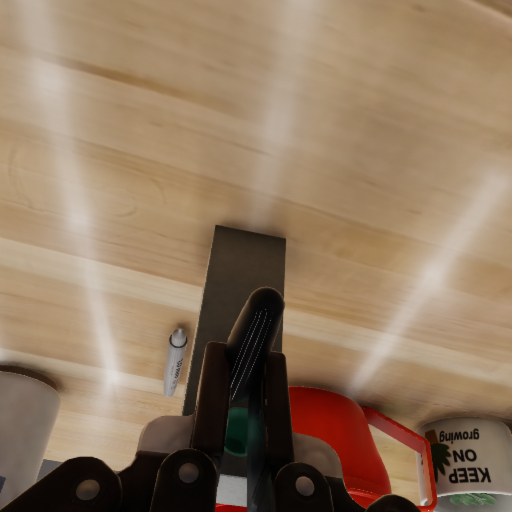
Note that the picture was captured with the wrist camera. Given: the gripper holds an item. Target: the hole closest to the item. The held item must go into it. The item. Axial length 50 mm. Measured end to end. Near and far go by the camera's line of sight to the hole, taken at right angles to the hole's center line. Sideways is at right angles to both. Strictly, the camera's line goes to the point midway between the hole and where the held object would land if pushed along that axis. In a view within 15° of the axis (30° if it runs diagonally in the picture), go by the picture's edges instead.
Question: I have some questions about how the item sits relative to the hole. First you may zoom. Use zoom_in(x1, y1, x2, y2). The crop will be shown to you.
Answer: zoom_in(100, 300, 310, 510)
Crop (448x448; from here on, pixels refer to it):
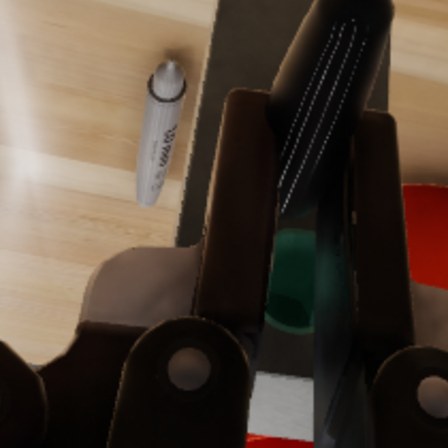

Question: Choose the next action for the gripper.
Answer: Move the item 8.6 mm right and 3.3 mm towards the camera. Then push it straight in.

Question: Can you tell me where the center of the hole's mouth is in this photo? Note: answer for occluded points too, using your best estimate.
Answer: (301, 277)

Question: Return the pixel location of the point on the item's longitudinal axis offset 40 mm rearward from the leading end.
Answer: (343, 39)

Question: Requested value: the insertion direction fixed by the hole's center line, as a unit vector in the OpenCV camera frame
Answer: [-0.21, 0.62, 0.76]

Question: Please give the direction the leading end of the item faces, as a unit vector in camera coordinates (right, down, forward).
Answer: [-0.21, 0.62, 0.75]

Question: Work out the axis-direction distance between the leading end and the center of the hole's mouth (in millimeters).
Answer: 21.4 mm

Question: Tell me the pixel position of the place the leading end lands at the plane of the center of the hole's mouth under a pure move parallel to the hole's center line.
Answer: (262, 234)
